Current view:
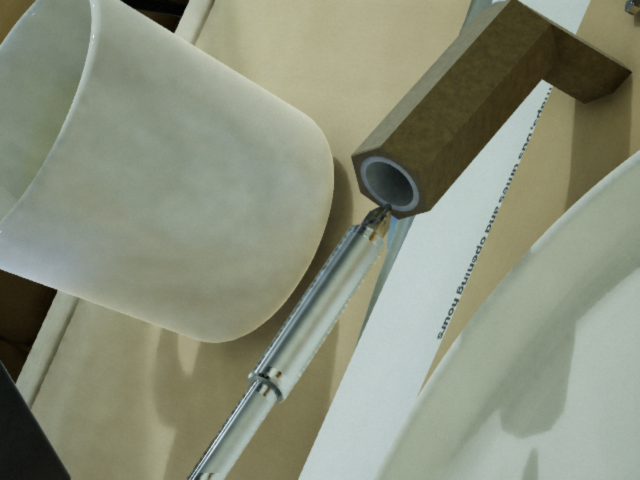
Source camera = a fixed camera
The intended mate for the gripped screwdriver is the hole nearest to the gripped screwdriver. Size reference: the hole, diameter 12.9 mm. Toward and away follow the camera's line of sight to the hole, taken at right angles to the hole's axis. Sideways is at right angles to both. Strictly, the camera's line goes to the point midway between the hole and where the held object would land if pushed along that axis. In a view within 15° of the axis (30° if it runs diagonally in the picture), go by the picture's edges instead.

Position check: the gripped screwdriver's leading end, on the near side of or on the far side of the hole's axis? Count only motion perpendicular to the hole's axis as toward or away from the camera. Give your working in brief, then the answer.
Leading end at [389, 204], hole at [389, 184]
Gap along the axis ≈ 5.6 mm
Pushed straight in, it lands at [403, 189]
Its miss has a component of 5.0 px to the near side
Scale that way ≈ 2.56 px/mm
Offset = 5.0 / 2.56 = 2.0 mm
Answer: near side

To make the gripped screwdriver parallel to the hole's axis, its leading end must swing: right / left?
right

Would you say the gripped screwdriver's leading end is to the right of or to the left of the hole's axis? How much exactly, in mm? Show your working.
Leading end at [389, 204], hole at [389, 184]
Gap along the axis ≈ 5.6 mm
Pushed straight in, it lands at [403, 189]
Its miss has a component of 13.7 px right
Scale that way ≈ 4.38 px/mm
Offset = 13.7 / 4.38 = 3.1 mm
Answer: 3.1 mm right

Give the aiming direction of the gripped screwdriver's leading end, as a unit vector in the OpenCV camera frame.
[0.47, -0.69, 0.55]
